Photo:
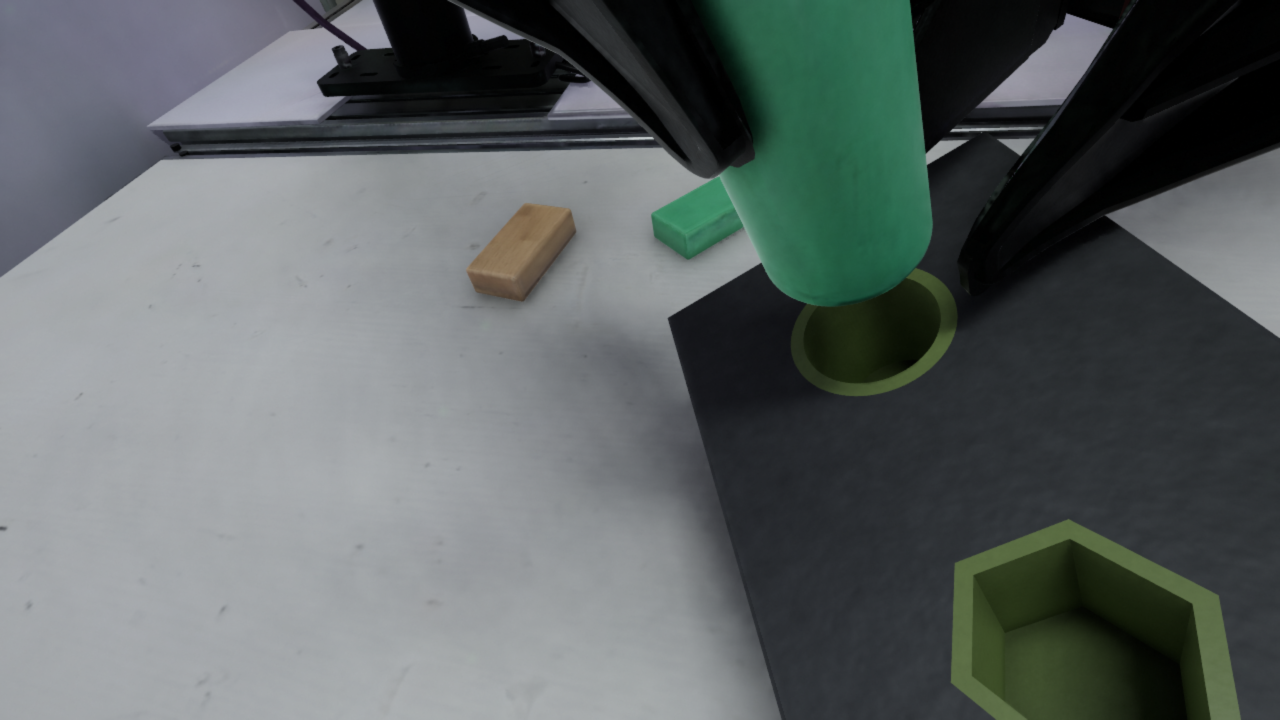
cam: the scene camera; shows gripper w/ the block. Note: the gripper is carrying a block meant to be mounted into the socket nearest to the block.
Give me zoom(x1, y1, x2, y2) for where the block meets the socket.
zoom(610, 0, 1260, 650)
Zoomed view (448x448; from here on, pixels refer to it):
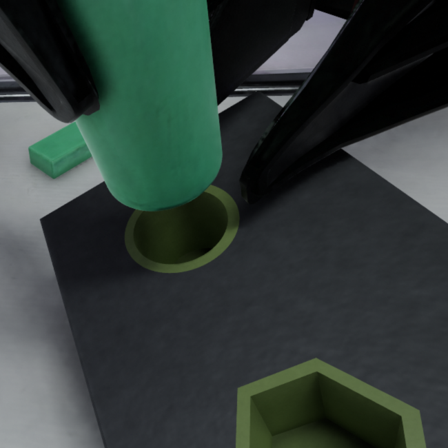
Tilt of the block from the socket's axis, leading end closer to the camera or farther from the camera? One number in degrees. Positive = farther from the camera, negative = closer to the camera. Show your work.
If it were straight, the block would be seen about 49° from end-on
It's seen about 40° from end-on
Its tail end leans 49 - 40 = 9° closer to the camera, so its leading end points farther from the camera
Answer: 9
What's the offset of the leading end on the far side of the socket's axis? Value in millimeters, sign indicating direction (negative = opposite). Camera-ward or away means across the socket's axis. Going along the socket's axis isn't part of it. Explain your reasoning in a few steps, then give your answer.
Leading end at (160, 166), socket at (177, 225)
Gap along the axis ≈ 33.7 mm
Pushed straight in, it lands at (193, 237)
Its miss has a component of 17.4 px closer to the camera
Scale that way ≈ 2.33 px/mm
Offset = 17.4 / 2.33 = 7.5 mm
Answer: -7.5
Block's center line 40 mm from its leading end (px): (123, 40)
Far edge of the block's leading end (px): (144, 130)
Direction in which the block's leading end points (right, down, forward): [0.45, 0.47, 0.76]
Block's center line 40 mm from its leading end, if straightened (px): (100, 35)
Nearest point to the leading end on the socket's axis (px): (143, 155)
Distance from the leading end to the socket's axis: 8.0 mm
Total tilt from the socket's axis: 10°
